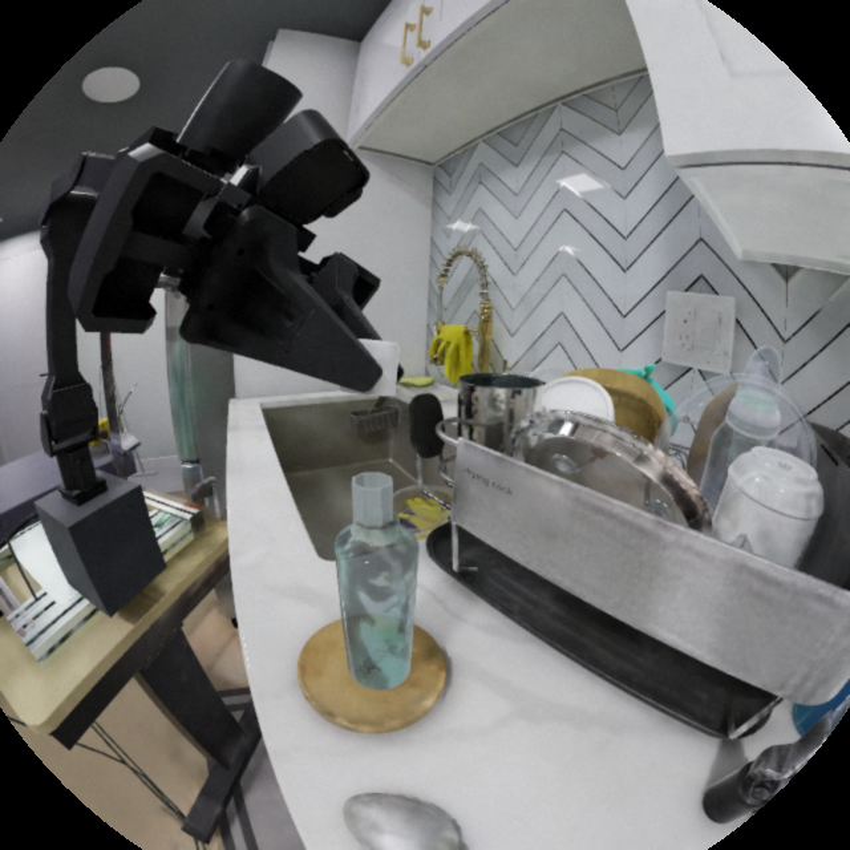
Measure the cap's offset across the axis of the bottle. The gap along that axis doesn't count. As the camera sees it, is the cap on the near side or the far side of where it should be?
the far side
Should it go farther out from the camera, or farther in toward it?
Farther in toward the camera, 10.7 mm.
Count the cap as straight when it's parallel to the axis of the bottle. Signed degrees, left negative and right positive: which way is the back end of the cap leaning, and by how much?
+5°
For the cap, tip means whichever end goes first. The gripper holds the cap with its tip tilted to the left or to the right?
The tip is tilted to the left.
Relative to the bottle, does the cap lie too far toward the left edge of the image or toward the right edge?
It lies too far toward the left edge.
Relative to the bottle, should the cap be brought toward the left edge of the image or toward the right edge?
It should be brought toward the right edge.
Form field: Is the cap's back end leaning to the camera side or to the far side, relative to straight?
The back end leans 7° to the far side.
